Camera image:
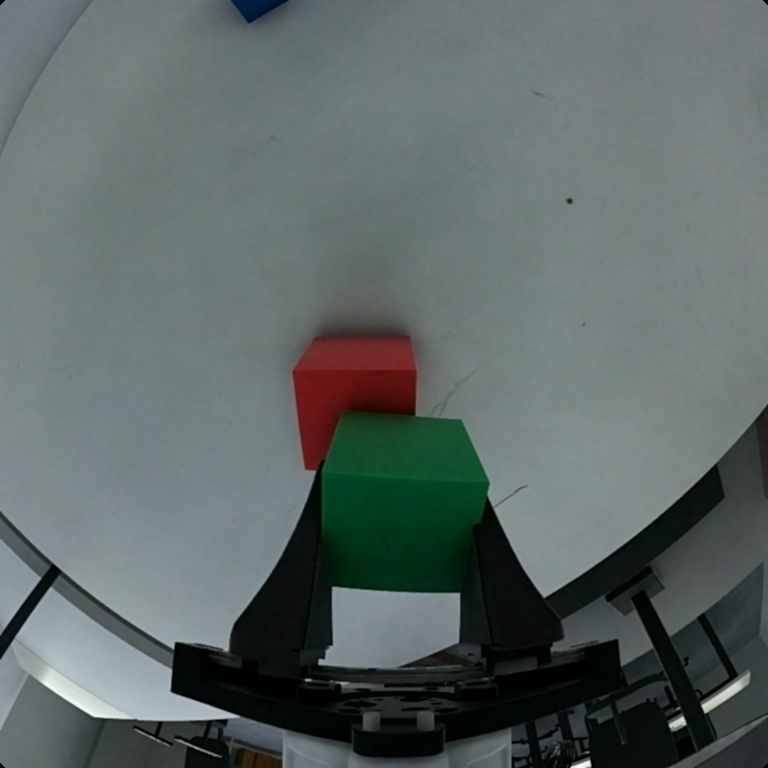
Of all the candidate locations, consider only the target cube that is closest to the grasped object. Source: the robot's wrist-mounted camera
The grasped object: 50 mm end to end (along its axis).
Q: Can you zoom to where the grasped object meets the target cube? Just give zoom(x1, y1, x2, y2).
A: zoom(170, 320, 540, 690)
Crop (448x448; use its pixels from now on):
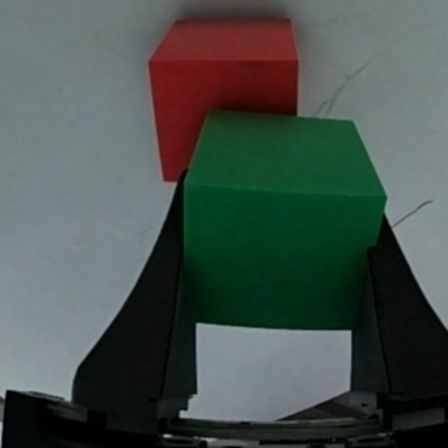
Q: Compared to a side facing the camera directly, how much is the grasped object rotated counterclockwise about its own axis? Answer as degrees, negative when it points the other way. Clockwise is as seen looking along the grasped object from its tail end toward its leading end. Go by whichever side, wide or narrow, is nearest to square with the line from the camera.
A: -7
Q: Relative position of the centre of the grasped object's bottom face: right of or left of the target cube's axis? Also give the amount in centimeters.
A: 1.9 cm right
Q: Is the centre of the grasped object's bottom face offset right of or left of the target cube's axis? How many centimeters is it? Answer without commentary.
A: 1.9 cm right
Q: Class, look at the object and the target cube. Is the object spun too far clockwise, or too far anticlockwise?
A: clockwise
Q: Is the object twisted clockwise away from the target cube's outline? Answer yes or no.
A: Yes
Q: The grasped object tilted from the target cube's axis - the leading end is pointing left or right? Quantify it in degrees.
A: 1 degree right
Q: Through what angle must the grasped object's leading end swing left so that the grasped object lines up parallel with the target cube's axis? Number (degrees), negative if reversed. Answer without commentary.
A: 1
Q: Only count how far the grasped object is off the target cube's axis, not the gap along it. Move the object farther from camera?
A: No
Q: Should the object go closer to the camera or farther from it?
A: Closer
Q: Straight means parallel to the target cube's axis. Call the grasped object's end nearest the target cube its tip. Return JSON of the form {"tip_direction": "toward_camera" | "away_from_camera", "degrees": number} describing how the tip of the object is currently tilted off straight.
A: {"tip_direction": "away_from_camera", "degrees": 6}
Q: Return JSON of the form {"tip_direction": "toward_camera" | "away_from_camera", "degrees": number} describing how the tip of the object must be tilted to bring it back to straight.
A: {"tip_direction": "toward_camera", "degrees": 6}
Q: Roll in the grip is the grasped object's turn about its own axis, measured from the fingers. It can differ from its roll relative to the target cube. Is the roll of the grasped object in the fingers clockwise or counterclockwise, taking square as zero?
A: Clockwise
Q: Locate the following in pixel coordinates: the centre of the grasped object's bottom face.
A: (275,178)
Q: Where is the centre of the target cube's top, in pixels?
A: (225,126)
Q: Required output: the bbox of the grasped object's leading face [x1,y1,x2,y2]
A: [204, 108, 353, 235]
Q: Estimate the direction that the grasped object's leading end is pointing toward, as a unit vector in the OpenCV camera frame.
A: [0.02, -0.29, 0.96]
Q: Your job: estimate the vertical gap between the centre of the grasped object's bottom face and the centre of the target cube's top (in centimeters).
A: 0.4
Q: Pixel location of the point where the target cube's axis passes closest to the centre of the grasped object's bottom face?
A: (224,132)
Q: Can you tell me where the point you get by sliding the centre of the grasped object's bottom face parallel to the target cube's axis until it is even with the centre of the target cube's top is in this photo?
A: (275,171)
